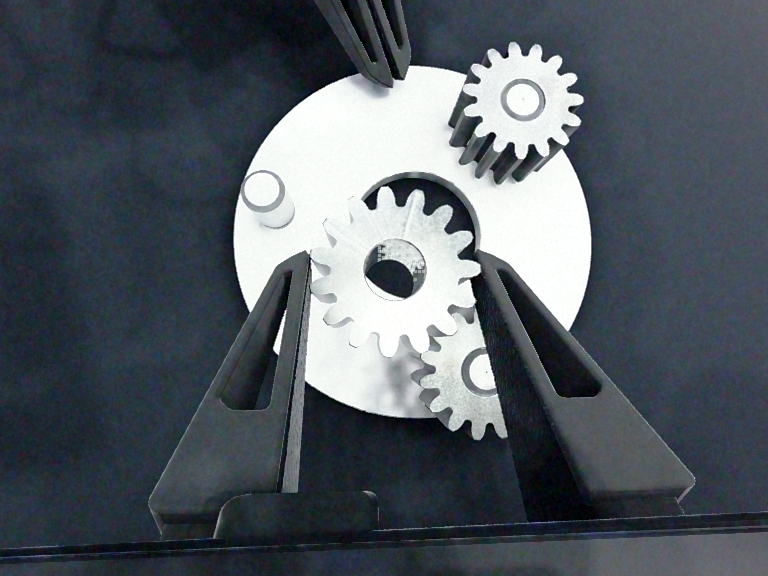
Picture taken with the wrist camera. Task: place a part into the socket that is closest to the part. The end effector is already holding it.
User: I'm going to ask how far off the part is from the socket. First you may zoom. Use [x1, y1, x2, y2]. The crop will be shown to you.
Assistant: [190, 50, 580, 440]
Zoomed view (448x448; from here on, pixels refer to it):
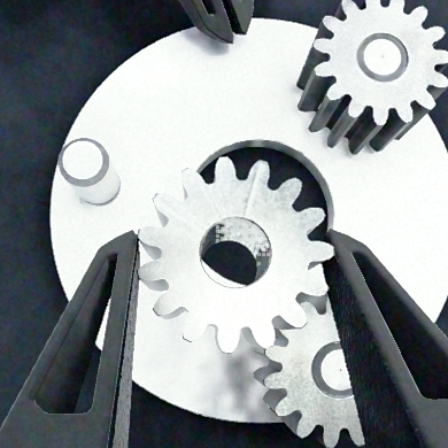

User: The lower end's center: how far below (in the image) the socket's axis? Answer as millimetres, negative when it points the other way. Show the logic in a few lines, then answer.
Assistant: Lower end at (228, 268), socket at (259, 211)
Gap along the axis ≈ 32.9 mm
Pushed straight in, it lands at (222, 280)
Its miss has a component of 69.0 px down in the image
Scale that way ≈ 3.01 px/mm
Offset = 69.0 / 3.01 = 22.9 mm
Final answer: +22.9

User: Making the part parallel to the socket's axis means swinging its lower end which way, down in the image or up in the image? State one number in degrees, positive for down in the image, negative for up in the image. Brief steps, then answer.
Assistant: Lower end at (228, 268)
20 mm back along its center line: (233, 256)
If it were straight, that would be at (234, 257)
The difference has a component of 0.9 px up in the image
At about 4.44 px/mm, that's 0.9 / 4.44 = 0.2 mm
Its upper end leans asin(0.2 / 20) = 1° that way, so its lower end points down in the image
Final answer: -1

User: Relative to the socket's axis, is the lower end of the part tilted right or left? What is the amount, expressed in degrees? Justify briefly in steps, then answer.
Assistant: Lower end at (228, 268)
20 mm back along its center line: (233, 256)
If it were straight, that would be at (234, 257)
The difference has a component of 0.5 px left
At about 4.47 px/mm, that's 0.5 / 4.47 = 0.1 mm
Its upper end leans asin(0.1 / 20) = 0° that way
Final answer: 0°

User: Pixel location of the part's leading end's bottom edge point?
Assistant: (228, 350)

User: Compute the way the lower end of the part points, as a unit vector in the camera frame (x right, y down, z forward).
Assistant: [-0.05, 0.12, 0.99]

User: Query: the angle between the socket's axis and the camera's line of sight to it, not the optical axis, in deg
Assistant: 15°

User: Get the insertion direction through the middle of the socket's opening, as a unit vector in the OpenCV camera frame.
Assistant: [-0.05, 0.11, 0.99]
